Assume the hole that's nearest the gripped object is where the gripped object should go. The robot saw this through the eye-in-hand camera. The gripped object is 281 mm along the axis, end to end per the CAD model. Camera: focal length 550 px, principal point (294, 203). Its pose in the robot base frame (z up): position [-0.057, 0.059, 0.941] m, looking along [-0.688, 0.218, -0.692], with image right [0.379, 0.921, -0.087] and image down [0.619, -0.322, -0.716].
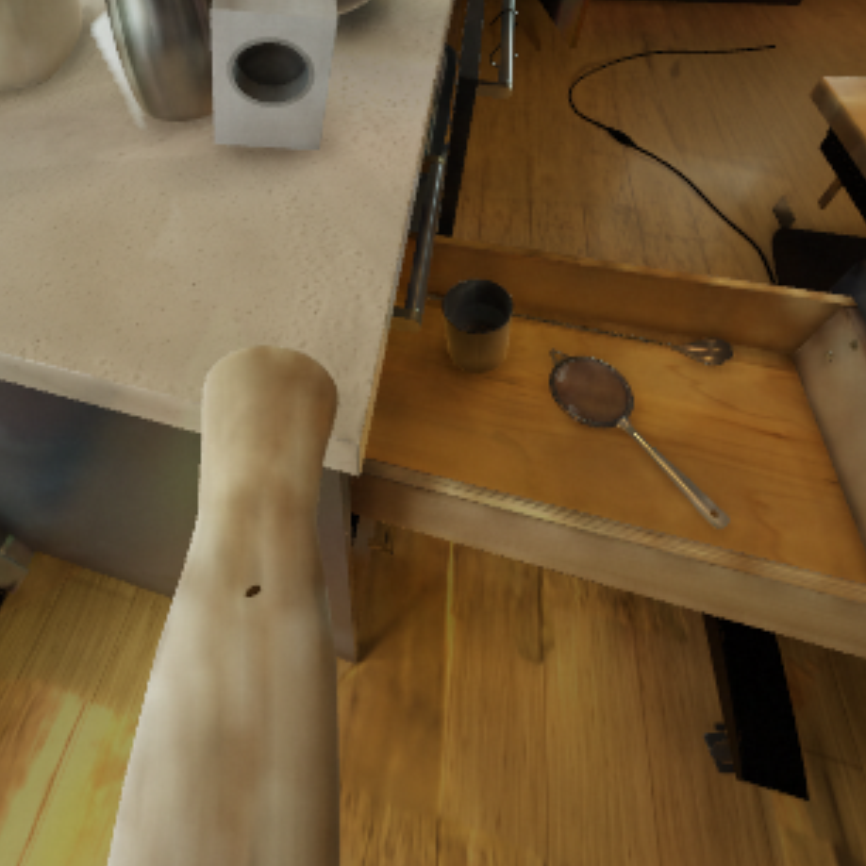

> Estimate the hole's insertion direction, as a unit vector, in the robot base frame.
[-0.92, 0.38, 0.00]
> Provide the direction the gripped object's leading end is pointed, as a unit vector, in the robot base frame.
[-0.88, 0.37, -0.28]
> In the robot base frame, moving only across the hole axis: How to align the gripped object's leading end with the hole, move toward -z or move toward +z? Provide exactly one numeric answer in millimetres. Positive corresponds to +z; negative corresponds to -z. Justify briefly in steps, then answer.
Move to the right ≈ -6.9 mm, along [0.38, 0.91, -0.15]
Move away from the viewer ≈ -0.4 mm, along [-0.06, -0.14, -0.99]
z: -6.9 × -0.15 + -0.4 × -0.99 = 1.4 mm
Answer: 1.4
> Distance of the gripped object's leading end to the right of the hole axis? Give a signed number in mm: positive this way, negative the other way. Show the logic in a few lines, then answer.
Leading end at (272, 383), hole at (270, 74)
Gap along the axis ≈ 203.6 mm
Pushed straight in, it lands at (282, 75)
Its miss has a component of 11.2 px to the right
Scale that way ≈ 1.63 px/mm
Offset = 11.2 / 1.63 = 6.9 mm
Answer: 6.9
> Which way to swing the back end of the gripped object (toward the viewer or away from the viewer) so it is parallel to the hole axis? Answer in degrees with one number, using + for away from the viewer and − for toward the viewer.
16
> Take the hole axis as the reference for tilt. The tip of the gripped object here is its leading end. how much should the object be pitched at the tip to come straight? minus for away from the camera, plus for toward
+16°
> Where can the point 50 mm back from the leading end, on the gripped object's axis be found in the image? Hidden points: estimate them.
(259, 525)
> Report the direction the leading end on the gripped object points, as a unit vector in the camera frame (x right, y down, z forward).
[0.03, -0.47, 0.88]
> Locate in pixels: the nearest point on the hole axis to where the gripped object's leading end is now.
(252, 382)
